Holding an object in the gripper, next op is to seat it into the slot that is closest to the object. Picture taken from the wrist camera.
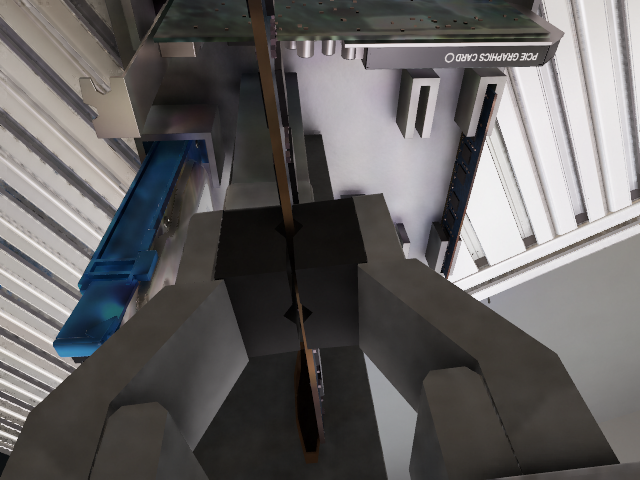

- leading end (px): [318, 391]
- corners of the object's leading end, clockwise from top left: [312, 347], [316, 346], [325, 443], [320, 443]
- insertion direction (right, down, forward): [-0.01, 0.77, 0.64]
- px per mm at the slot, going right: 3.4
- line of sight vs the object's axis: 29°
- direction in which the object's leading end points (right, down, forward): [0.07, 0.74, 0.67]
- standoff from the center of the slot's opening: 4.3 mm
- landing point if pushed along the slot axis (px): [318, 399]
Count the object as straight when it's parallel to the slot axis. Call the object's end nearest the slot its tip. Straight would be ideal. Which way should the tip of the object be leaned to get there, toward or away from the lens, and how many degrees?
Toward the lens, 3°
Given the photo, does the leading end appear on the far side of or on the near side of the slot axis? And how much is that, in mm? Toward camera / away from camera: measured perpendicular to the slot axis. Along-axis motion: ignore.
near side, 1.2 mm
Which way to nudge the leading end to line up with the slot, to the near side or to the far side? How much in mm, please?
far side, 1.2 mm
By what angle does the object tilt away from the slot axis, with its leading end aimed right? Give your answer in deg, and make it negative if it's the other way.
5
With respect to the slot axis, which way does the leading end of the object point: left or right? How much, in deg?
right, 5°
